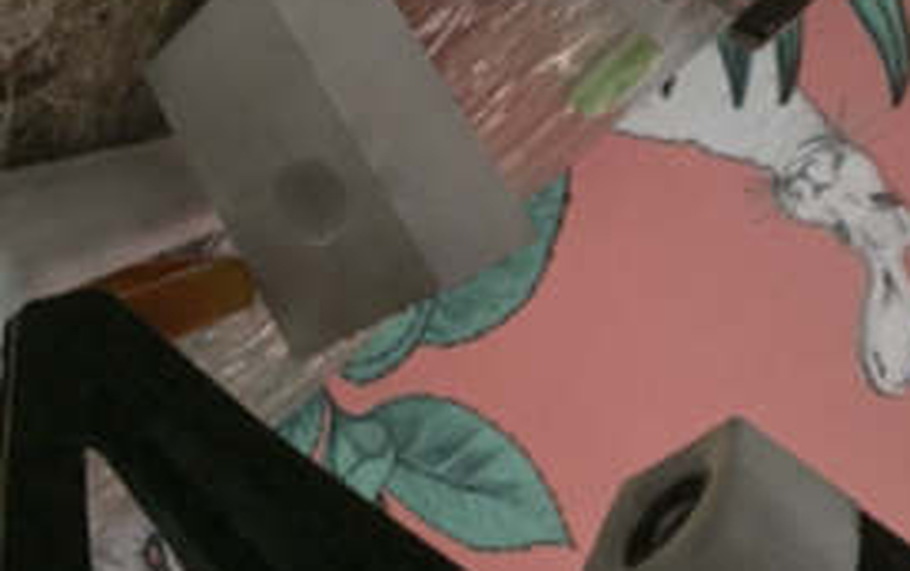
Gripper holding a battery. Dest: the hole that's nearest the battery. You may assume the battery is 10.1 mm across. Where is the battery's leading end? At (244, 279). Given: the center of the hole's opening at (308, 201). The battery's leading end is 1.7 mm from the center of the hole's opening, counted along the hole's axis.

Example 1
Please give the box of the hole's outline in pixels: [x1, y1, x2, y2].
[271, 156, 347, 246]

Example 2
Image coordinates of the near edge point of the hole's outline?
(344, 187)

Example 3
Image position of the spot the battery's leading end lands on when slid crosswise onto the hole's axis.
(302, 203)

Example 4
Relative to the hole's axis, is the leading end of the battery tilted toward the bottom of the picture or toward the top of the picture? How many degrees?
1 degree up

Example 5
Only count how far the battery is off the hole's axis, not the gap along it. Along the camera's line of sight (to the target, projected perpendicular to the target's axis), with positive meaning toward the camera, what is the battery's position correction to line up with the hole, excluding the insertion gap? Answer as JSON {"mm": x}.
{"mm": 17.5}

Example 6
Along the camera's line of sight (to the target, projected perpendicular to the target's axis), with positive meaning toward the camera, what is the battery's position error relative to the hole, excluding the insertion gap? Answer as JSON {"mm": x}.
{"mm": -17.5}

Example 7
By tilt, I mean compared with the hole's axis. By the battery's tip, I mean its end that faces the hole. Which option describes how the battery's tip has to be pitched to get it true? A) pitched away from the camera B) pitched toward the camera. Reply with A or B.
A
